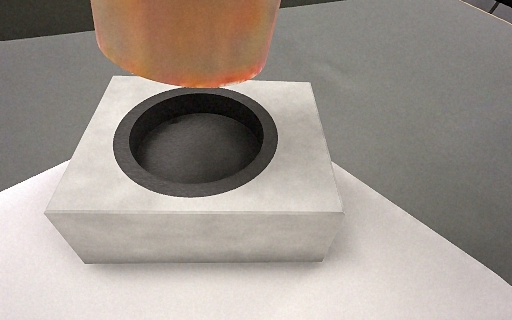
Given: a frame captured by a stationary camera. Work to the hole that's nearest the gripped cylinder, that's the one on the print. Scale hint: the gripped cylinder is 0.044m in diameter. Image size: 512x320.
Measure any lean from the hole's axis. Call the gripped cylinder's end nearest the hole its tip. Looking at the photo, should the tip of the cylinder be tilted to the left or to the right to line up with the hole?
To the right.
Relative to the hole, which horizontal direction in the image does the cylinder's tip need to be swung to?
Right
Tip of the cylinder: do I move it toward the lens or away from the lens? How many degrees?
Away from the lens, 2°
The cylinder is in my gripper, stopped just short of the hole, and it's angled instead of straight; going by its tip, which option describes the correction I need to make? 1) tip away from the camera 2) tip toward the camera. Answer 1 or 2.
1
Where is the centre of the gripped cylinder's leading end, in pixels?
(186, 44)
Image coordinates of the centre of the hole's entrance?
(198, 132)
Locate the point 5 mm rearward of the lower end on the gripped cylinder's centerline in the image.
(187, 25)
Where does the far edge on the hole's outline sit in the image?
(194, 93)
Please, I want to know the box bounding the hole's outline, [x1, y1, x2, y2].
[129, 93, 263, 183]
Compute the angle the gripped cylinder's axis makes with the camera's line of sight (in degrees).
65 degrees
